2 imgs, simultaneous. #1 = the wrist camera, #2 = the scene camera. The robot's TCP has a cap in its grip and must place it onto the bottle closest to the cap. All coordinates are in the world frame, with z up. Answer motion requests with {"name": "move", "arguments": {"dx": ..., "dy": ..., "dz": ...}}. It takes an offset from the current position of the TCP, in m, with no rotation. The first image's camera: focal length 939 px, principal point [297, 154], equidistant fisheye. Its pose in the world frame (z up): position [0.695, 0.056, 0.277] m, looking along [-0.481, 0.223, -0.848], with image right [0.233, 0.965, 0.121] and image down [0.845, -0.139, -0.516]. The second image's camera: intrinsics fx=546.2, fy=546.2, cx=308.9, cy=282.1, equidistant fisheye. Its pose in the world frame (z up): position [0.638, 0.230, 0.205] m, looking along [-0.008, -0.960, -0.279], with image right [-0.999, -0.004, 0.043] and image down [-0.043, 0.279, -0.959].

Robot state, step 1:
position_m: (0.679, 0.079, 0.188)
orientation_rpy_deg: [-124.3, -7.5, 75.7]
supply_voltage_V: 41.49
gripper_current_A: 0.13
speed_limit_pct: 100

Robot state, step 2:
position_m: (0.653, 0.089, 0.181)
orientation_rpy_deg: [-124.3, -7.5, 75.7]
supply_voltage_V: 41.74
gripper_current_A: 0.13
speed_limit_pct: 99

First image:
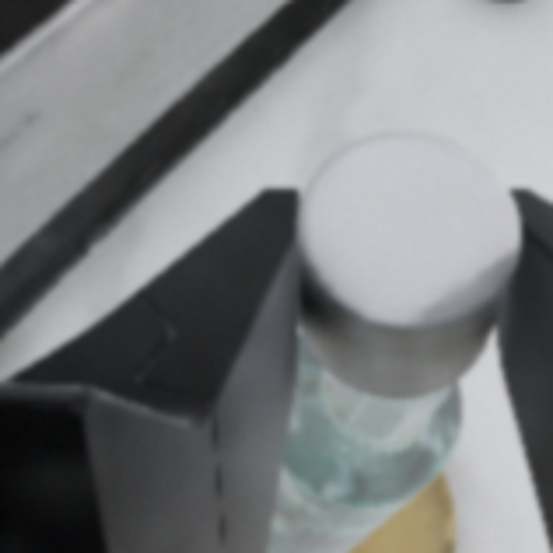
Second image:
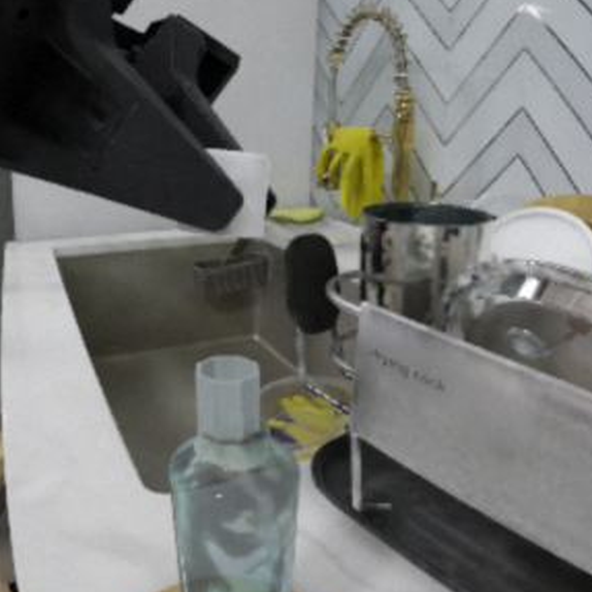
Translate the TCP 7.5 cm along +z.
{"name": "move", "arguments": {"dx": 0.000, "dy": 0.000, "dz": 0.075}}
